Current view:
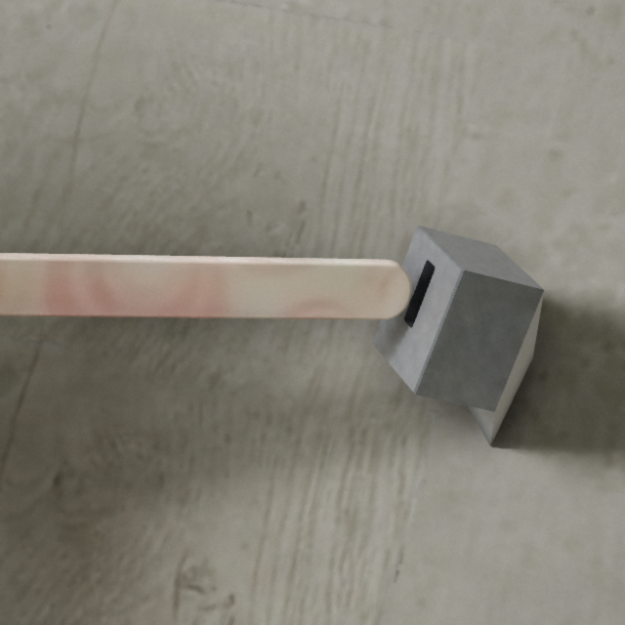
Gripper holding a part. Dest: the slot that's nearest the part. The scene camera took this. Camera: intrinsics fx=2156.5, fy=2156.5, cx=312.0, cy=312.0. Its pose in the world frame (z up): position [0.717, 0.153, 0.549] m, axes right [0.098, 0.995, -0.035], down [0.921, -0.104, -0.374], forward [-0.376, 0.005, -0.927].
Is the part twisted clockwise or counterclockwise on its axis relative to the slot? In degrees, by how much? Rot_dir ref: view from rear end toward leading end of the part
counterclockwise, 1°
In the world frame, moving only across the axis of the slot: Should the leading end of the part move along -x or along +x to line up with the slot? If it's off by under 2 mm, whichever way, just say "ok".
ok
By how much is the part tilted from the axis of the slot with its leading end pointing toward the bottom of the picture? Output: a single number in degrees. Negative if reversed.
-12
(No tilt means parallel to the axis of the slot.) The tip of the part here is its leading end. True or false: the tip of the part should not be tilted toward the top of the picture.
True
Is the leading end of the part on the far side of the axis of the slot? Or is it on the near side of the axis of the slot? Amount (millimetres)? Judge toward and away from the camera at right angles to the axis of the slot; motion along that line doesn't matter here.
0 mm
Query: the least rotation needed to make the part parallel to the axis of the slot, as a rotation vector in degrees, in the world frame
[-14, -1, -6]
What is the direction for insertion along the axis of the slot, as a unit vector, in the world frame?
[0.12, 0.86, -0.49]
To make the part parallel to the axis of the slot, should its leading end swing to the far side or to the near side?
far side
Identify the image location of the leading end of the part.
(410, 290)
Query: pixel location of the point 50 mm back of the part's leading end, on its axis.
(202, 287)
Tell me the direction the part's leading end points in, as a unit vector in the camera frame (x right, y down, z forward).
[0.97, 0.01, 0.24]
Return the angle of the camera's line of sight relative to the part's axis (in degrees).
74°
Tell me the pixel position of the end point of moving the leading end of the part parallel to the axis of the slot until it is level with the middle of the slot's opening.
(420, 292)
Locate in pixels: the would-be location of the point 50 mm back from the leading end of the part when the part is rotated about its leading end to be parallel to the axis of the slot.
(218, 244)
